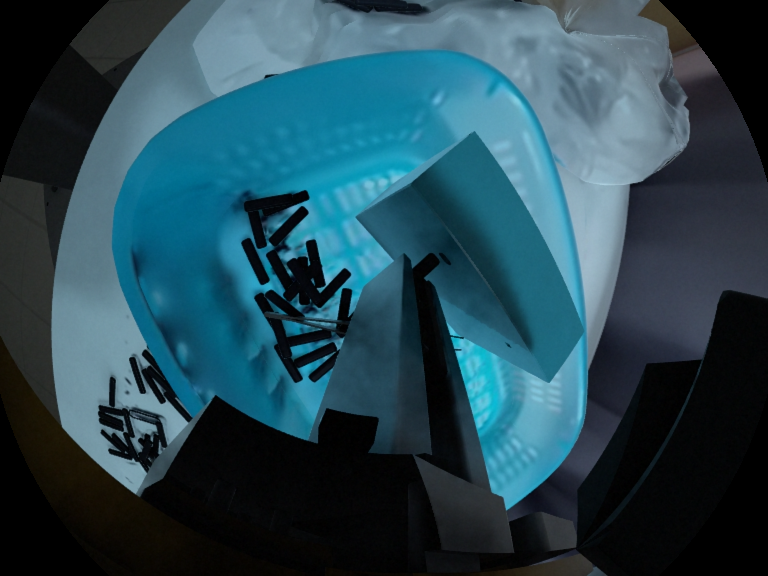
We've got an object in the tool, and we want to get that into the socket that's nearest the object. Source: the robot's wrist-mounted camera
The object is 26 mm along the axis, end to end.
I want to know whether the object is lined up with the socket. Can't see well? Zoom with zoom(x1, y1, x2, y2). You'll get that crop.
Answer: zoom(380, 190, 480, 290)
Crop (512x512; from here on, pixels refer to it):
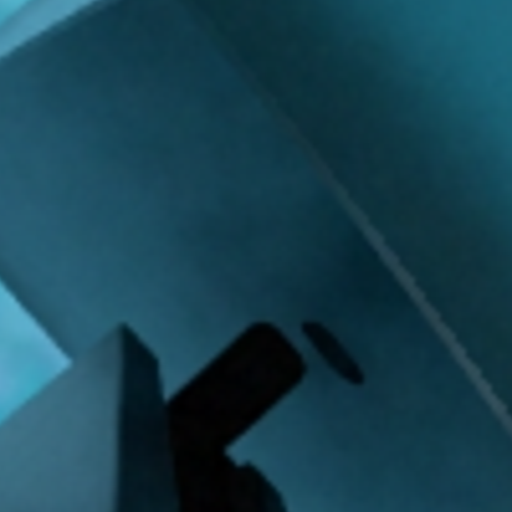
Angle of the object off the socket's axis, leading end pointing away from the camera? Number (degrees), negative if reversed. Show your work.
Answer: If it were straight, the object would be seen about 71° from end-on
It's seen about 86° from end-on
Its back end leans 86 - 71 = 15° further from the camera, so its leading end points nearer to the camera
So: -15
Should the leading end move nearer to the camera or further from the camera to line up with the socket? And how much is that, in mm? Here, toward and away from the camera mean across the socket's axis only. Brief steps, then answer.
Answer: Leading end at (289, 340), socket at (333, 353)
Gap along the axis ≈ 1.5 mm
Pushed straight in, it lands at (303, 326)
Its miss has a component of 1.3 px further from the camera
Scale that way ≈ 4.86 px/mm
Offset = 1.3 / 4.86 = 0.3 mm
So: 0.3 mm nearer
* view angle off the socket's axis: 70°
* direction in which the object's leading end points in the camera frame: [0.73, -0.67, -0.15]
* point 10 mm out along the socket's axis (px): (236, 453)
